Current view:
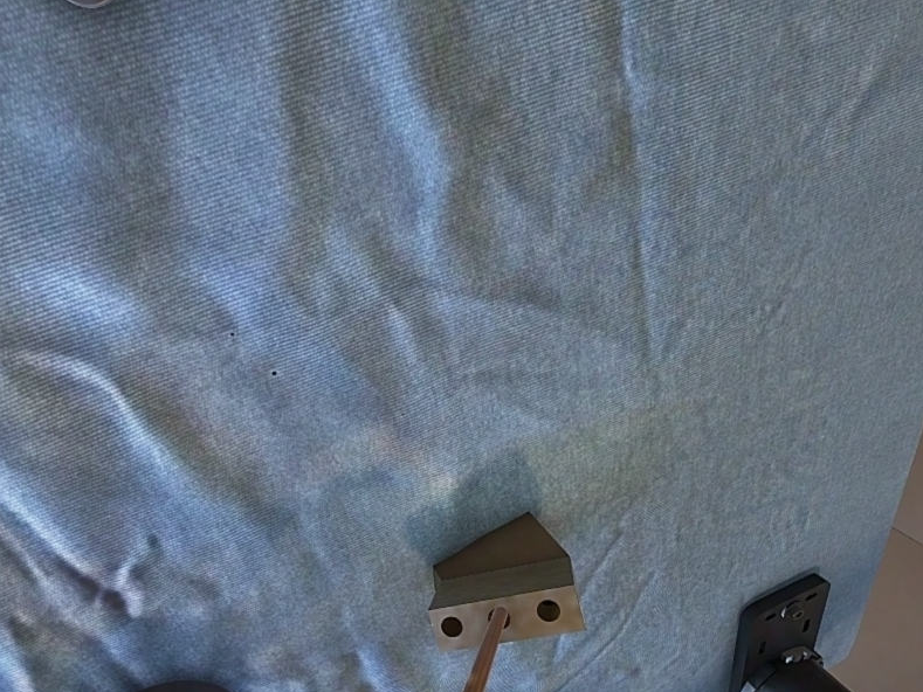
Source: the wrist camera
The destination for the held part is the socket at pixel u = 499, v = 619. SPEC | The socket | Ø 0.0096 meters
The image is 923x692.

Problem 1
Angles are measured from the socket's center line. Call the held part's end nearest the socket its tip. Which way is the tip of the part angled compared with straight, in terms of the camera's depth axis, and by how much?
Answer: Toward the camera, 7.4°

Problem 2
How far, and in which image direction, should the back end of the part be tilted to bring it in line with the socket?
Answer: 4.6° to the right

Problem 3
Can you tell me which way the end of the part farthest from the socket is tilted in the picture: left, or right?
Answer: Left

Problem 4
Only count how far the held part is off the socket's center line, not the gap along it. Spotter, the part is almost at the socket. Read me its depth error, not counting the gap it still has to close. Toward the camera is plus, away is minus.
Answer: +8.4 mm

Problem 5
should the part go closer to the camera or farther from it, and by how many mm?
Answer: farther from the camera, 8.4 mm

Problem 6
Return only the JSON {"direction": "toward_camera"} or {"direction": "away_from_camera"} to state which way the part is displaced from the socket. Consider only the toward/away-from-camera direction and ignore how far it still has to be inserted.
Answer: {"direction": "toward_camera"}
